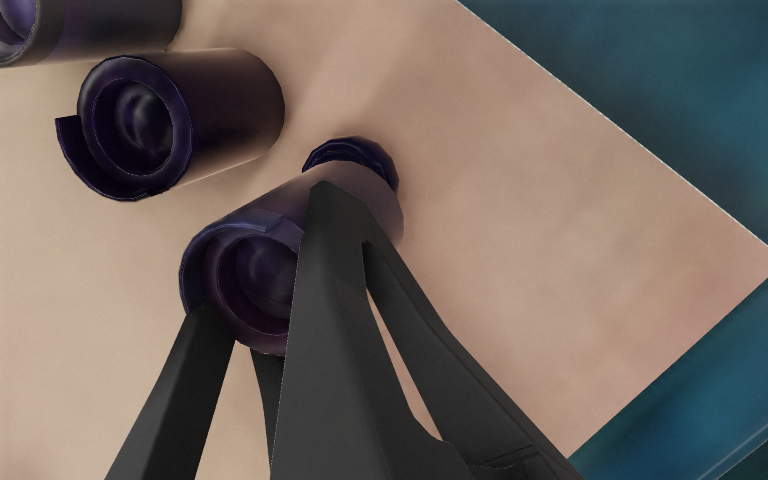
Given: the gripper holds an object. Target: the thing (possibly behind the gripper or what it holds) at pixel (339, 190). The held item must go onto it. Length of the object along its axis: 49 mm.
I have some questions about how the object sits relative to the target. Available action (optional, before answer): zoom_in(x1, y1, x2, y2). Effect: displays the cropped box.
zoom_in(240, 140, 480, 380)
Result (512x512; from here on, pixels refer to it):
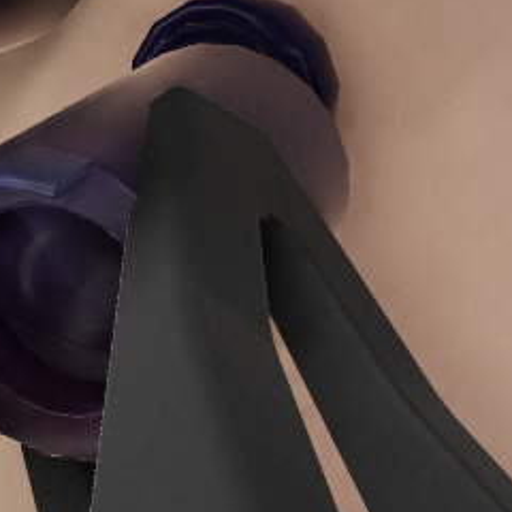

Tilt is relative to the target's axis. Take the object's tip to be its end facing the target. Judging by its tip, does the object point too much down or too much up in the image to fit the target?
up

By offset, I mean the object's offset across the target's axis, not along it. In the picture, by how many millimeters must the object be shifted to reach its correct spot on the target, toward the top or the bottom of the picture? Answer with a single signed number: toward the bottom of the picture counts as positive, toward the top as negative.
-6 mm

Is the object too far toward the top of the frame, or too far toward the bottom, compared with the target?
Too far toward the bottom

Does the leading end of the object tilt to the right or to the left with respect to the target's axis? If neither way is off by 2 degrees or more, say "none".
none

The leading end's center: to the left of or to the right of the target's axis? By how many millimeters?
Right, 3 mm
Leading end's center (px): (226, 170)
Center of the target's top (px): (212, 108)
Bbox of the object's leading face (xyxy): [108, 43, 350, 290]
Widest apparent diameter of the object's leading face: 263 px
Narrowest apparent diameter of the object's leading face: 230 px
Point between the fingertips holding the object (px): (103, 177)
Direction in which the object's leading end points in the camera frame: [0.31, -0.32, 0.89]
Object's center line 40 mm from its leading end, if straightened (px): (64, 285)
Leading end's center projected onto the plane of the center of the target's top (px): (237, 162)
